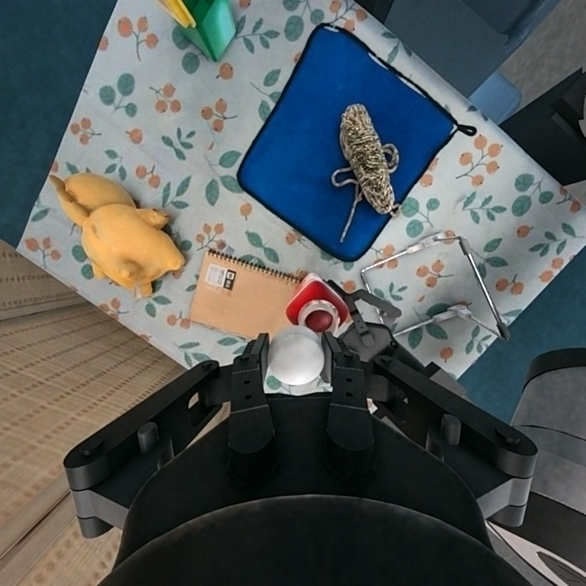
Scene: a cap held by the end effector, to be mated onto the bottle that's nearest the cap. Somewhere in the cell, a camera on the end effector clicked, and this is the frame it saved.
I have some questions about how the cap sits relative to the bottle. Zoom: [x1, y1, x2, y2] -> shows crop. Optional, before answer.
[220, 260, 360, 400]
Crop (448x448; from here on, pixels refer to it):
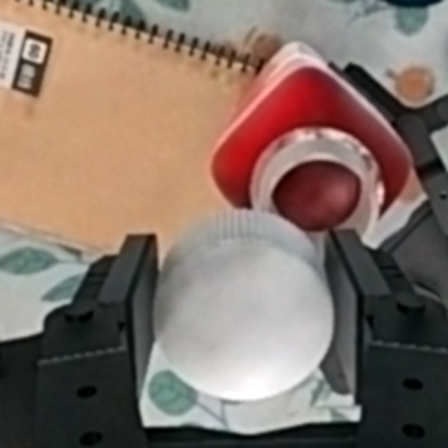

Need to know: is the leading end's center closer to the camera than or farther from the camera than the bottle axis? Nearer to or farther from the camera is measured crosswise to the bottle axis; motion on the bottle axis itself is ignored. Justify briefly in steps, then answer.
Leading end at [242, 286], bottle at [320, 209]
Gap along the axis ≈ 29.1 mm
Pushed straight on, it lands at [246, 242]
Its miss has a component of 29.6 px farther from the camera
Scale that way ≈ 3.35 px/mm
Offset = 29.6 / 3.35 = 8.8 mm
Answer: farther

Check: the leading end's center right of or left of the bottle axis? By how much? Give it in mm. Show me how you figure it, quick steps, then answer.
Leading end at [242, 286], bottle at [320, 209]
Gap along the axis ≈ 29.1 mm
Pushed straight on, it lands at [246, 242]
Its miss has a component of 75.4 px left
Scale that way ≈ 3.5 px/mm
Offset = 75.4 / 3.5 = 21.5 mm
Answer: left, 21.5 mm

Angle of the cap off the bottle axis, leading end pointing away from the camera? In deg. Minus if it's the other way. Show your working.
If it were straight, the cap would be seen about 25° from end-on
It's seen about 30° from end-on
Its tail end leans 30 - 25 = 5° farther from the camera, so its leading end points closer to the camera
Answer: -5

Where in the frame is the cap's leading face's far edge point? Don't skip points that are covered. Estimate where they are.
[247, 358]

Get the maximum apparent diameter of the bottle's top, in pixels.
117 px

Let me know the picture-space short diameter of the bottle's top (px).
111 px

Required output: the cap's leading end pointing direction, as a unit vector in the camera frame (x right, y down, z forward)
[0.00, -0.25, 0.97]
